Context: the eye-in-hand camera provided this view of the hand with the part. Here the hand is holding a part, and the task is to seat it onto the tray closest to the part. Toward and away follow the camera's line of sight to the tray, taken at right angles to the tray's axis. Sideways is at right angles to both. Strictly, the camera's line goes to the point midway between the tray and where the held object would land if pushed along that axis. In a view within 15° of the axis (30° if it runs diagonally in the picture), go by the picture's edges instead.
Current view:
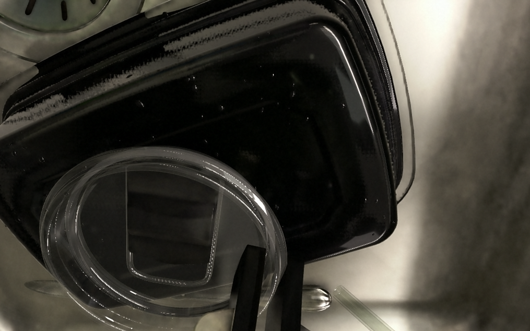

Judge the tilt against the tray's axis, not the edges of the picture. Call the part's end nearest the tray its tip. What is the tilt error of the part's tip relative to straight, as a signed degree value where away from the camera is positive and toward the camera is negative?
+4°
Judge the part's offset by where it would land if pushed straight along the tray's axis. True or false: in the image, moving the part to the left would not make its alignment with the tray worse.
True
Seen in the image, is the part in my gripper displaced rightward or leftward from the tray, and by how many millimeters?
Rightward, 1.3 mm
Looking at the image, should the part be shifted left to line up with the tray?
Yes
